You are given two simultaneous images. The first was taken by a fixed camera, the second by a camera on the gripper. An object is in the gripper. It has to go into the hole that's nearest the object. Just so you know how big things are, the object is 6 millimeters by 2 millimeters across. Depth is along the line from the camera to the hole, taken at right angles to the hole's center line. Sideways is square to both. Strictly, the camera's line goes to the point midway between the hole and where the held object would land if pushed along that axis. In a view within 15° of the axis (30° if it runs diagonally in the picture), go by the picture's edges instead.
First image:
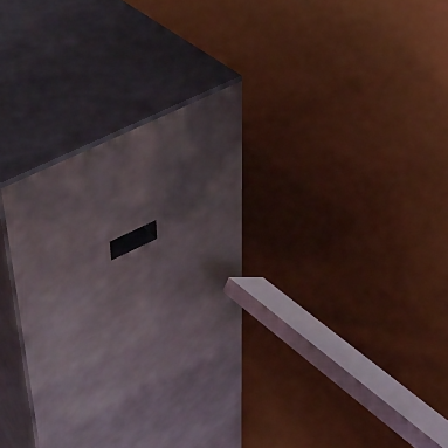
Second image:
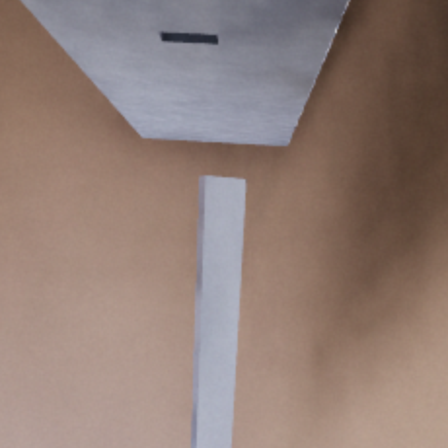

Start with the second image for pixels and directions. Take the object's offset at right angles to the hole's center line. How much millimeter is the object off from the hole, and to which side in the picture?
5 mm to the right
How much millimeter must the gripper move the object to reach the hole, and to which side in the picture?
5 mm to the left
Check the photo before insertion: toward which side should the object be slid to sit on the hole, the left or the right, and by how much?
The left, 5 mm
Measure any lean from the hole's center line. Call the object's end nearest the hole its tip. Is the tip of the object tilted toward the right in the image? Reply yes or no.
no
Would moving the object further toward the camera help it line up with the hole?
No
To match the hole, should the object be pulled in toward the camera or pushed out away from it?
Pushed out
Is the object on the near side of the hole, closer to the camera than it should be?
Yes
